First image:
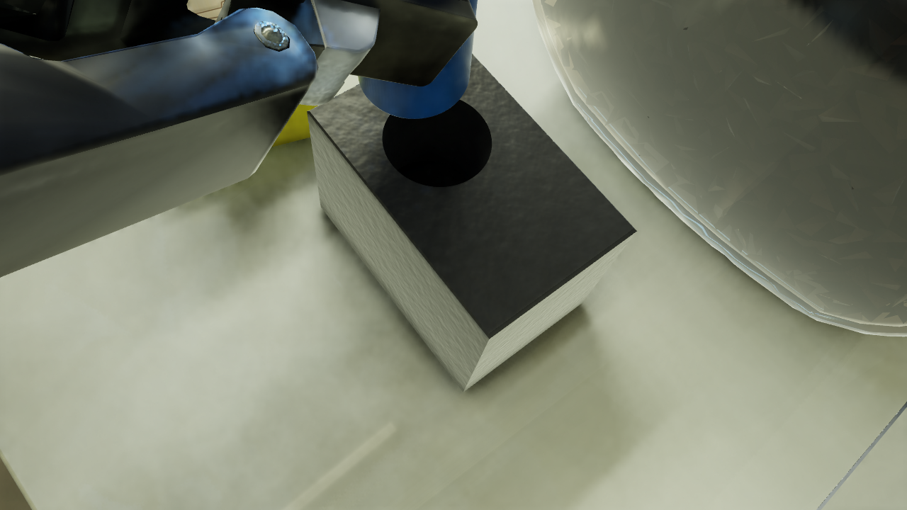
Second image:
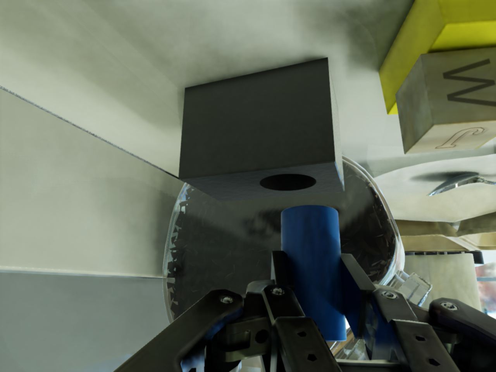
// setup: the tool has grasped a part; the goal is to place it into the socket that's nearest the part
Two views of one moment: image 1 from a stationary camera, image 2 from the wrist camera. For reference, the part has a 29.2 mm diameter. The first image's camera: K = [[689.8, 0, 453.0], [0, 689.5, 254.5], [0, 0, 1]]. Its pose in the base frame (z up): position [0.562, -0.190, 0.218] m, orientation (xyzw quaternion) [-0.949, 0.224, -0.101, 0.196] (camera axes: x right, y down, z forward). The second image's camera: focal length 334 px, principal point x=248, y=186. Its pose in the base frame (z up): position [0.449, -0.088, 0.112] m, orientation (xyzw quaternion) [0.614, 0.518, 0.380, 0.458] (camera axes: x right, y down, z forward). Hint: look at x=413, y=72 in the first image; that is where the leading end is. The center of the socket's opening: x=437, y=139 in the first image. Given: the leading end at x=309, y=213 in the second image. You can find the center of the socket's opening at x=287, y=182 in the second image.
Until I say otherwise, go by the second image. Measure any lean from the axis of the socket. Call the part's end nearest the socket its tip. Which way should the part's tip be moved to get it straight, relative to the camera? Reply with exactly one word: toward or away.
toward
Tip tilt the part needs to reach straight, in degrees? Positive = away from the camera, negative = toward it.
-4°
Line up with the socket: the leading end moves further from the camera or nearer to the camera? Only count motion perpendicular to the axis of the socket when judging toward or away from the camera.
further
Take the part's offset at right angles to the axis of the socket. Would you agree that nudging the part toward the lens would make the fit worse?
Yes
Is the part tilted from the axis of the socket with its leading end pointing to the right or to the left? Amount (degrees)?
1 deg right
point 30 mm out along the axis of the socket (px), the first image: x=447, y=68
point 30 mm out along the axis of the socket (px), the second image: x=289, y=237
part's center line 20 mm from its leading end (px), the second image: x=310, y=251
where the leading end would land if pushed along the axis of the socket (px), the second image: x=307, y=180
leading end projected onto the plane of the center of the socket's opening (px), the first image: x=410, y=113
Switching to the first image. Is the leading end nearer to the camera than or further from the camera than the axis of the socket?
further
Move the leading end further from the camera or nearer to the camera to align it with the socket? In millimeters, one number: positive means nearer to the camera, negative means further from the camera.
8
